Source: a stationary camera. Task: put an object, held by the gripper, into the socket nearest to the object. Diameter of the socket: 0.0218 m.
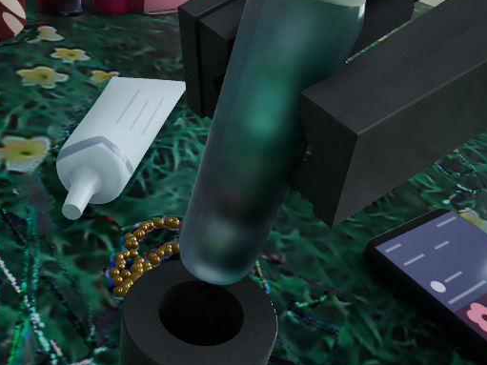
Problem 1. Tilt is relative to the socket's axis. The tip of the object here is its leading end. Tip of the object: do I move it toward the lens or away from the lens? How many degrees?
Toward the lens, 2°
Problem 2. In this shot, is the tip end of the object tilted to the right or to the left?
It's tilted to the left.
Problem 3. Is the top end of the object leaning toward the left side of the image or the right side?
Right side
